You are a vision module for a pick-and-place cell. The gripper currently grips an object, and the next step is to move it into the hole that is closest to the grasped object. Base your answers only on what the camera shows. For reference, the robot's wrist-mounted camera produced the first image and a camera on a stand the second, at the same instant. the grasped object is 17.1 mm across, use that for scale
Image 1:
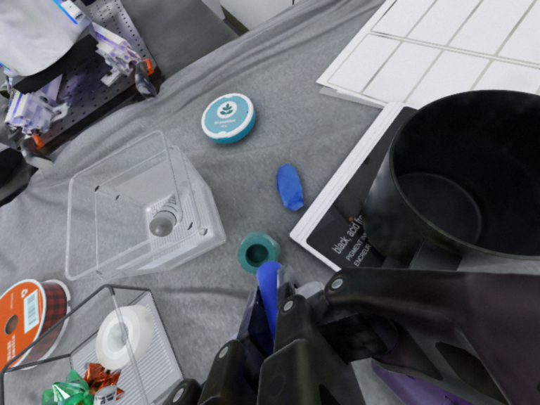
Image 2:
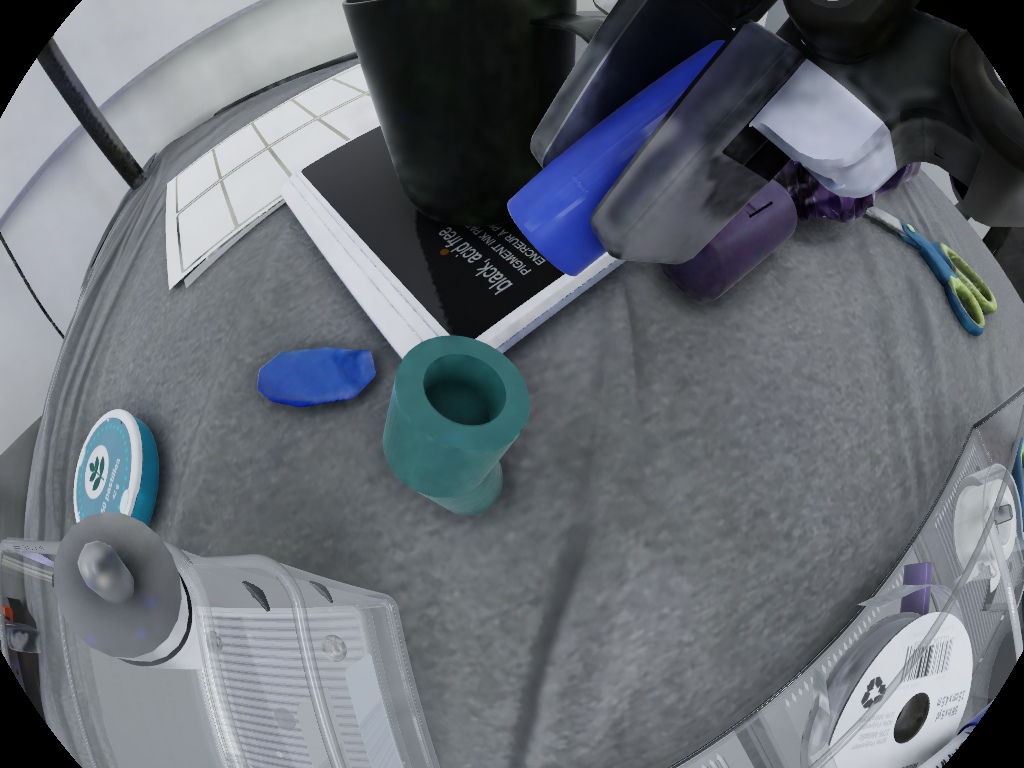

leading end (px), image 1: (269, 272)
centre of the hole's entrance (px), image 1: (257, 255)
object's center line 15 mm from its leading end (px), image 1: (276, 291)
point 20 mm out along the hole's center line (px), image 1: (256, 263)
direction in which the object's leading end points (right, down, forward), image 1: [-0.22, -0.38, 0.90]
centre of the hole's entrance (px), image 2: (465, 387)
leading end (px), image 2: (542, 238)
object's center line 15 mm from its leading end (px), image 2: (610, 180)
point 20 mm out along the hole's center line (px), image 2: (497, 322)
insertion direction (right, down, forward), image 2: [-0.36, 0.57, 0.74]
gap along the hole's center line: 34 mm
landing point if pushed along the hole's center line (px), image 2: (479, 362)
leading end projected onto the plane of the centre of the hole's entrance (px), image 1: (267, 256)
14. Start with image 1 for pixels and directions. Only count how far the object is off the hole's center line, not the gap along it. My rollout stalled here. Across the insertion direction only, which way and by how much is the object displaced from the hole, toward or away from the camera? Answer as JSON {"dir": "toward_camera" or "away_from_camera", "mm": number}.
{"dir": "away_from_camera", "mm": 2}
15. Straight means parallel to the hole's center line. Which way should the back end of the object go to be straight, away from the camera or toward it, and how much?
Toward the camera, 23 degrees.
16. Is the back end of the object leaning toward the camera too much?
No
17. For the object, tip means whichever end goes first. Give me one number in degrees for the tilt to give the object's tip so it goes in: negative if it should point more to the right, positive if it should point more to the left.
-9°
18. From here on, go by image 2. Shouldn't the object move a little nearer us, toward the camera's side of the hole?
Yes
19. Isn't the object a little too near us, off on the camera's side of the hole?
No
